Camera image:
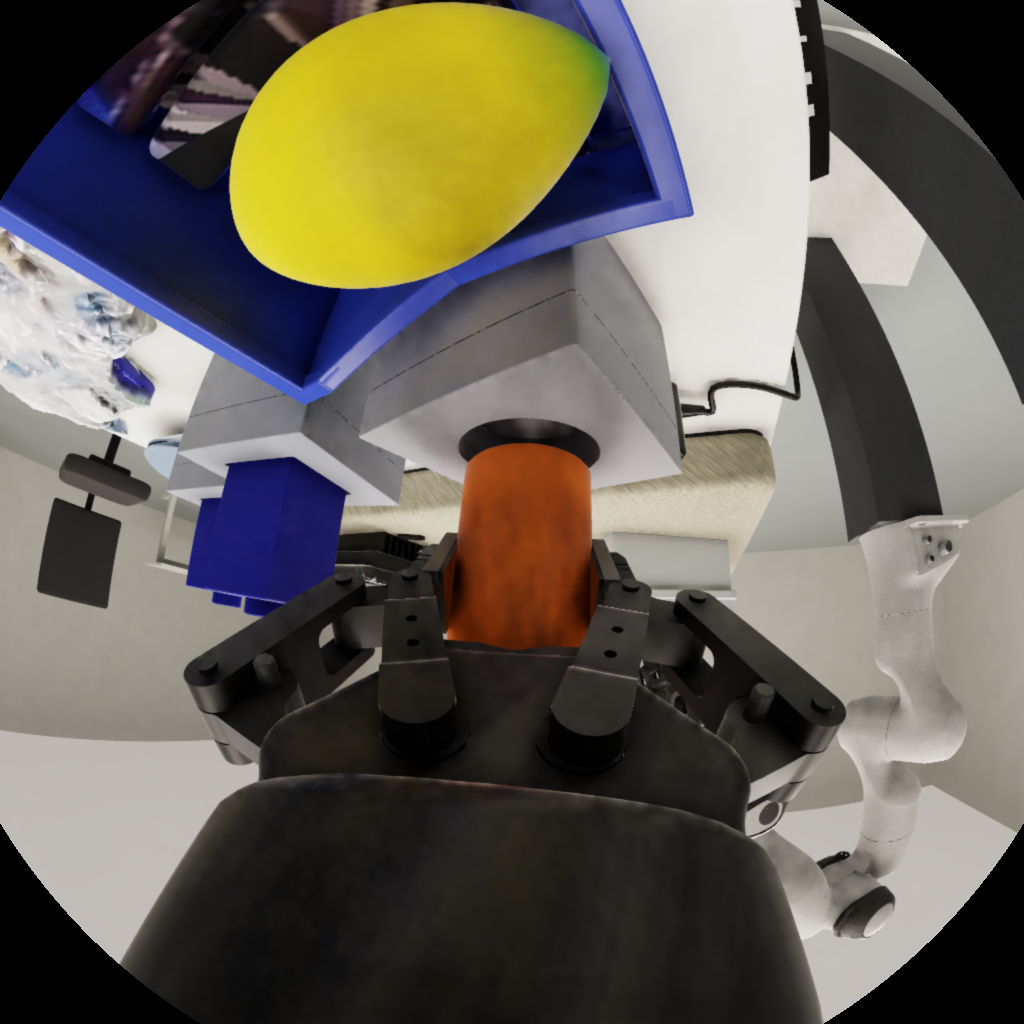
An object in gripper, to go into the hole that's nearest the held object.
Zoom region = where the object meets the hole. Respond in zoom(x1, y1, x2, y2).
zoom(360, 370, 690, 700)
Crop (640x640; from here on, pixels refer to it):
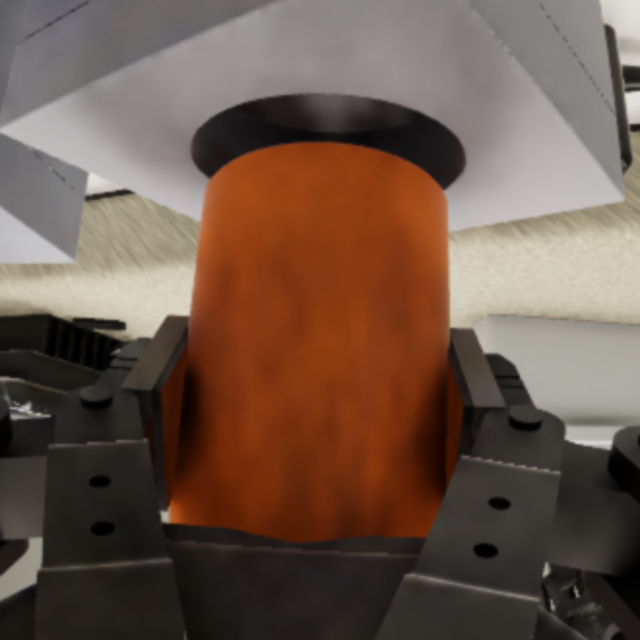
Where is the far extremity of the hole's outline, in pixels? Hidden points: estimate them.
x=325, y=211
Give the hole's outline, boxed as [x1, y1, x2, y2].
[190, 94, 465, 212]
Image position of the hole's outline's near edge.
x=331, y=94
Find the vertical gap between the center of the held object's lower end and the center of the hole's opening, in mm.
5.7 mm
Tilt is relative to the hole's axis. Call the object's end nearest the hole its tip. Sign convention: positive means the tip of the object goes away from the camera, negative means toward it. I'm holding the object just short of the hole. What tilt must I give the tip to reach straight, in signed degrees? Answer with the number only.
-6
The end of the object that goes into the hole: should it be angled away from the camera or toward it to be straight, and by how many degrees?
Toward the camera, 6°
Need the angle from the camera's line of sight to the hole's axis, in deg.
65 degrees
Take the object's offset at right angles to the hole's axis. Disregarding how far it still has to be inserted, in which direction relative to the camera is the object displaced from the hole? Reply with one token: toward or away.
away
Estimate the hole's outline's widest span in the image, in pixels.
274 px
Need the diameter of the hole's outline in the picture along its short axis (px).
117 px
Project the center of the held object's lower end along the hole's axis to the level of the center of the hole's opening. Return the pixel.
x=327, y=179
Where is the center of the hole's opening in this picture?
x=327, y=162
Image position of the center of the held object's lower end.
x=325, y=205
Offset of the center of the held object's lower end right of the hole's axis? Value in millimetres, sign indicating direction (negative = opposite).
0.0
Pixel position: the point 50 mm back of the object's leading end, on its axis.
x=312, y=457
